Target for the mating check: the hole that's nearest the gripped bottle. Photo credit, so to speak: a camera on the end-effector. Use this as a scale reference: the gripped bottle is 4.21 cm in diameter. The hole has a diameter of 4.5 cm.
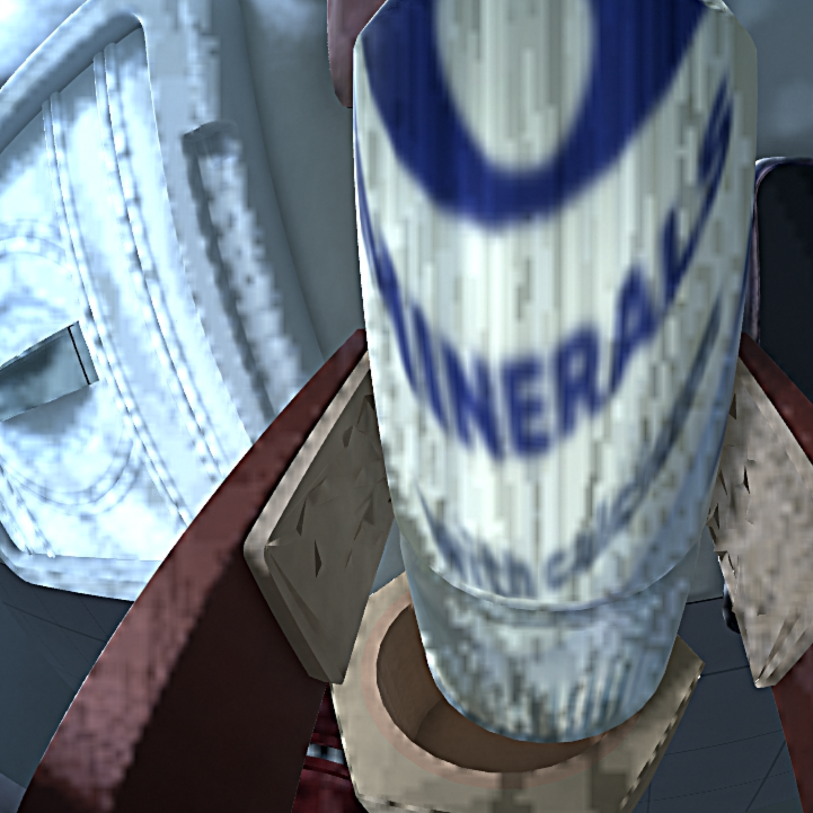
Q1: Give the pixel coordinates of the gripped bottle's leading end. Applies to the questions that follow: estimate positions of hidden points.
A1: [547, 644]
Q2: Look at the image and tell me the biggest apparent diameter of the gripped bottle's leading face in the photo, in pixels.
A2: 234
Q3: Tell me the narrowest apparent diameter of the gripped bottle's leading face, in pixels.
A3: 180
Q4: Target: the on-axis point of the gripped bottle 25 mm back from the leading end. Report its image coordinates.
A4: [550, 541]
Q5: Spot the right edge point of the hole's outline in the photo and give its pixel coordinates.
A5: [633, 654]
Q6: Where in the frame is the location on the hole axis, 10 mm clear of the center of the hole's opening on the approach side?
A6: [502, 622]
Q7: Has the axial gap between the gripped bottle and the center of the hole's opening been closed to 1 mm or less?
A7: yes
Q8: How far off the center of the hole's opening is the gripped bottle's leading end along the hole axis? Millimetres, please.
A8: 0.4 mm
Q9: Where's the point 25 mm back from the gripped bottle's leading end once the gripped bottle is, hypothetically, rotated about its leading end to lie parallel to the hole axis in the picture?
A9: [551, 540]
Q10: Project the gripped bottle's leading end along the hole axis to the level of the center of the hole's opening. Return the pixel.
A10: [547, 645]
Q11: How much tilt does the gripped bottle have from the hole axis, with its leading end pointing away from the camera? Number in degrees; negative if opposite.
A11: 0.4
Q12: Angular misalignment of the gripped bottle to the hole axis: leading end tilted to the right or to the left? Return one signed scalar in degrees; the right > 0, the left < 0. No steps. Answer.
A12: 0.6
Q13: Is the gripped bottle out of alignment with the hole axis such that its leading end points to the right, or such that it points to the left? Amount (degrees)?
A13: 0.6 degrees right
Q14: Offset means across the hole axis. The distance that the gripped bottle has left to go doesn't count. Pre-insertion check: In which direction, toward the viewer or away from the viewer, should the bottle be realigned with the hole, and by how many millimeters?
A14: Toward the viewer, 2.9 mm
